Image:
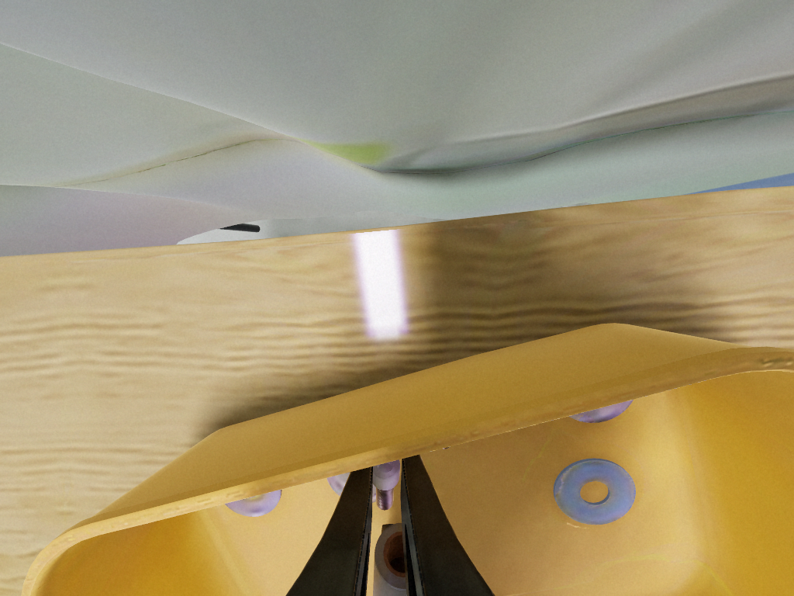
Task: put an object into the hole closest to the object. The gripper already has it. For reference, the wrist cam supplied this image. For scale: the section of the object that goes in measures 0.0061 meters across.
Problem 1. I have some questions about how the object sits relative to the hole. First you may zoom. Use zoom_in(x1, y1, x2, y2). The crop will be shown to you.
zoom_in(320, 426, 490, 596)
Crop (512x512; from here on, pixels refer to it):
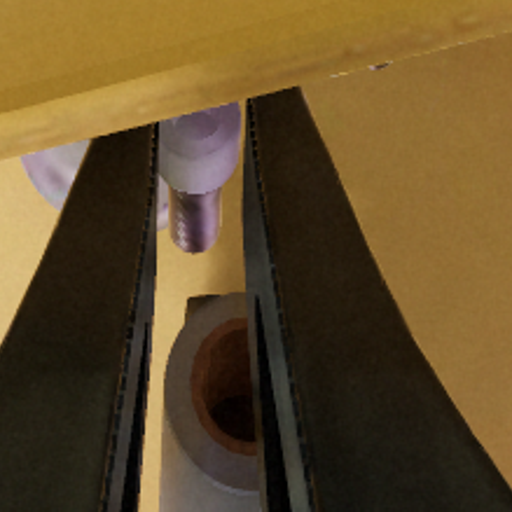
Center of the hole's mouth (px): (249, 382)
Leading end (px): (194, 227)
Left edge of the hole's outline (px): (200, 376)
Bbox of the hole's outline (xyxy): [201, 328, 296, 441]
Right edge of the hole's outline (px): (297, 387)
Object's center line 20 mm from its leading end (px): (196, 128)
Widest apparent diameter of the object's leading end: 58 px
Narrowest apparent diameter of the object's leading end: 52 px
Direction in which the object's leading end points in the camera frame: [-0.03, 0.87, 0.49]
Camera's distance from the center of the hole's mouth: 13.3 cm
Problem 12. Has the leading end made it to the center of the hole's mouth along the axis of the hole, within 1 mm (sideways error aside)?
No
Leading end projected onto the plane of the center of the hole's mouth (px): (191, 293)
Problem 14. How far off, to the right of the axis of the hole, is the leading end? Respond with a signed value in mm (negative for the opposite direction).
-7.6
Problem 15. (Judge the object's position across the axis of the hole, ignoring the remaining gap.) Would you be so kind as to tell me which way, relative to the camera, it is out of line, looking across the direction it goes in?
Away from the camera
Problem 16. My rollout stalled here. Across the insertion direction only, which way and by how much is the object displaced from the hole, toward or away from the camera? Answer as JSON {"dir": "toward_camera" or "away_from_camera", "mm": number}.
{"dir": "away_from_camera", "mm": 8.5}
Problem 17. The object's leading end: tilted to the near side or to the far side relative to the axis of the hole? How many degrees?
Far side, 7.7°
